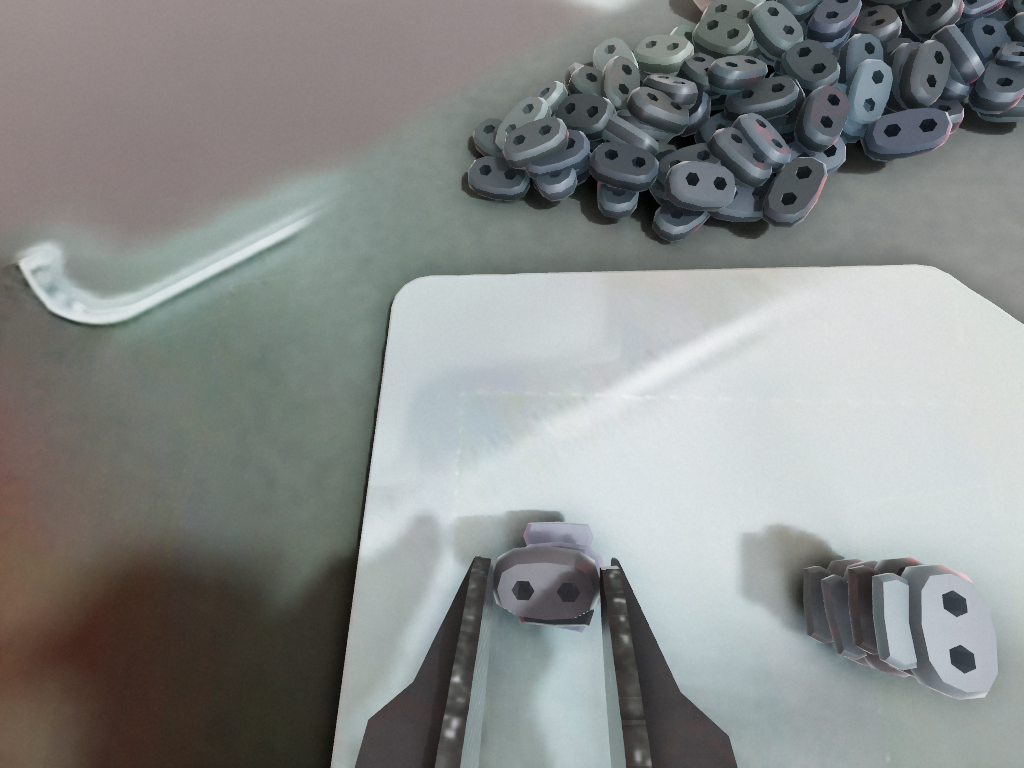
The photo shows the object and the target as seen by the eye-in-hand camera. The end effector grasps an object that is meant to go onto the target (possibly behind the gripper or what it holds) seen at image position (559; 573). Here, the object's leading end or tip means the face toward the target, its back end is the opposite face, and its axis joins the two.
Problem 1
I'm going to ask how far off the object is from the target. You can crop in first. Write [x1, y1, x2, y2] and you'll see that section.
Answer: [400, 450, 620, 670]
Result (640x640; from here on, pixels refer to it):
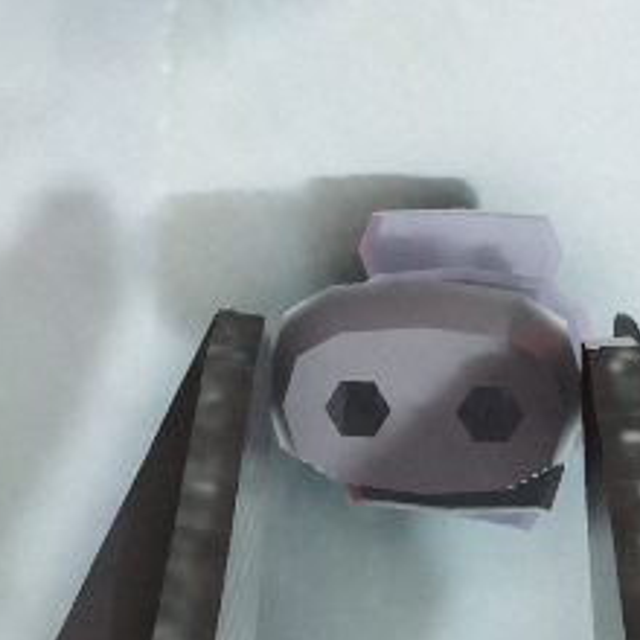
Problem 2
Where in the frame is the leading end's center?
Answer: x=424, y=357
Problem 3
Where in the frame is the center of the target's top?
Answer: x=463, y=360
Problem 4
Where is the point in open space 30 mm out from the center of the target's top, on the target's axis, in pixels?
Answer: x=475, y=375
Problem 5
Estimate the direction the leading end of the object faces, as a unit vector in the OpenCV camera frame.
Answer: [0.08, -0.11, 0.99]
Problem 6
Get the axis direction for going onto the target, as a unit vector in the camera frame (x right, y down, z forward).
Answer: [0.07, 0.35, 0.93]
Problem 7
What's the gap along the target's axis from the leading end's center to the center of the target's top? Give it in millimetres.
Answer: Hard to tell from nearly end-on: roughly 0 to 10 mm. A look from the side would help.
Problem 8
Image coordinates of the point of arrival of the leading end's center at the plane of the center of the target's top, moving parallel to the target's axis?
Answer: x=424, y=355
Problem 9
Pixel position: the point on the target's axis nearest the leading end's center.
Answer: x=465, y=362
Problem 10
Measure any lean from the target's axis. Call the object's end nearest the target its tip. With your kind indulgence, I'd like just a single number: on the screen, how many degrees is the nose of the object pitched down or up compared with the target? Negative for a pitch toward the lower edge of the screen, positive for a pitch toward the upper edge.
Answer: +27°
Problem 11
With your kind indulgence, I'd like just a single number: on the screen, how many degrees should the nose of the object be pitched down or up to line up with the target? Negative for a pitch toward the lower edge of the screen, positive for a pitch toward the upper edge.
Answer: -27°
